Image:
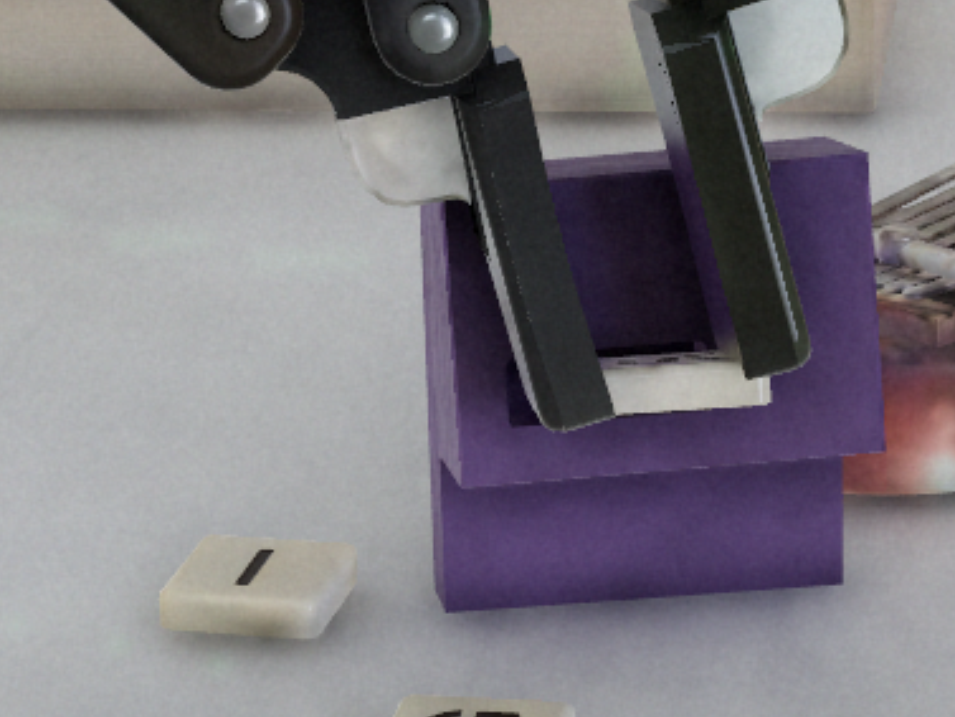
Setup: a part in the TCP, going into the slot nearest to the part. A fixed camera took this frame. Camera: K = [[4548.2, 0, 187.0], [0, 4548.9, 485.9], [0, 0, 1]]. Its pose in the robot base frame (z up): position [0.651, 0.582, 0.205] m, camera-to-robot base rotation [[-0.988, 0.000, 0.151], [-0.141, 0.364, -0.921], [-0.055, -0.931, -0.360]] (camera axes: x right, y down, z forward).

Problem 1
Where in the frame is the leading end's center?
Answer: [660, 375]
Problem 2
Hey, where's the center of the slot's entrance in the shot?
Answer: [608, 383]
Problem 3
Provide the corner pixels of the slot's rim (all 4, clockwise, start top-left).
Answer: [504, 357], [708, 339], [712, 410], [509, 427]
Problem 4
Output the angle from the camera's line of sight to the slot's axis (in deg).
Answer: 10°
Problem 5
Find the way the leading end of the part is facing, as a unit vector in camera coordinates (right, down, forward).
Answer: [0.00, -0.09, 1.00]
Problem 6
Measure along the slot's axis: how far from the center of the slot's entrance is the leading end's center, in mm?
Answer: Can't tell exactly when looking along the axis: probably 0 to 13 mm. A look from the side would help.
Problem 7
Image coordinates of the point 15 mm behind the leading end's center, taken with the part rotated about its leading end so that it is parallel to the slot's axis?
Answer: [680, 392]
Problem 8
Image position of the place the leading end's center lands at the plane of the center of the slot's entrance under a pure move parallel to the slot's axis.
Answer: [657, 373]
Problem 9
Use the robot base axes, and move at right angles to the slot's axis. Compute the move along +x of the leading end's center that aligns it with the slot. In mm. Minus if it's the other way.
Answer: +5
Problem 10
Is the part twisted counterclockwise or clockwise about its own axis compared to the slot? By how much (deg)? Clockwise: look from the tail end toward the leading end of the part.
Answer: Clockwise, 1°
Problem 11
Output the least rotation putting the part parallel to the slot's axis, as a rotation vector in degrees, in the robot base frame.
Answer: [-3, -1, 2]
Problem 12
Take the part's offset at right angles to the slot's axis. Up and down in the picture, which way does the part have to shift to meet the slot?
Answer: Down
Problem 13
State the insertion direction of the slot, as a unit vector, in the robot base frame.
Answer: [0.18, -0.96, -0.22]
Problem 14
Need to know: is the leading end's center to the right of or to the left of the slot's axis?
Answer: Right
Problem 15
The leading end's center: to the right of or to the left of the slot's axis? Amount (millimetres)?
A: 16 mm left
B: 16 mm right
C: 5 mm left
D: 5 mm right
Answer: D
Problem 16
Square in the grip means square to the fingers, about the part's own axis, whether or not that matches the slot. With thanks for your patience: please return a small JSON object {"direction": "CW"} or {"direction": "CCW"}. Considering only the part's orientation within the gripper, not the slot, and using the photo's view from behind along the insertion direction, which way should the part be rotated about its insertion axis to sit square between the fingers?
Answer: {"direction": "CCW"}
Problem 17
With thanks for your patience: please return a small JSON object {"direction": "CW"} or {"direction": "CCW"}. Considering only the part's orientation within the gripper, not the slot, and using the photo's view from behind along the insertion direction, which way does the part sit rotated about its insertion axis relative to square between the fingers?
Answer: {"direction": "CW"}
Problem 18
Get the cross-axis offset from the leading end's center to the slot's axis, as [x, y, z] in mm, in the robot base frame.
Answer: [5.2, 1.2, -0.8]
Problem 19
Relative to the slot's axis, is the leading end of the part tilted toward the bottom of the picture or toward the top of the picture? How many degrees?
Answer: Down, 3°
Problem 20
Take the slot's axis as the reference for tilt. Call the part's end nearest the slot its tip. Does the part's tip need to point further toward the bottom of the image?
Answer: No
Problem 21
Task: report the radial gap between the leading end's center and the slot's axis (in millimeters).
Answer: 5 mm
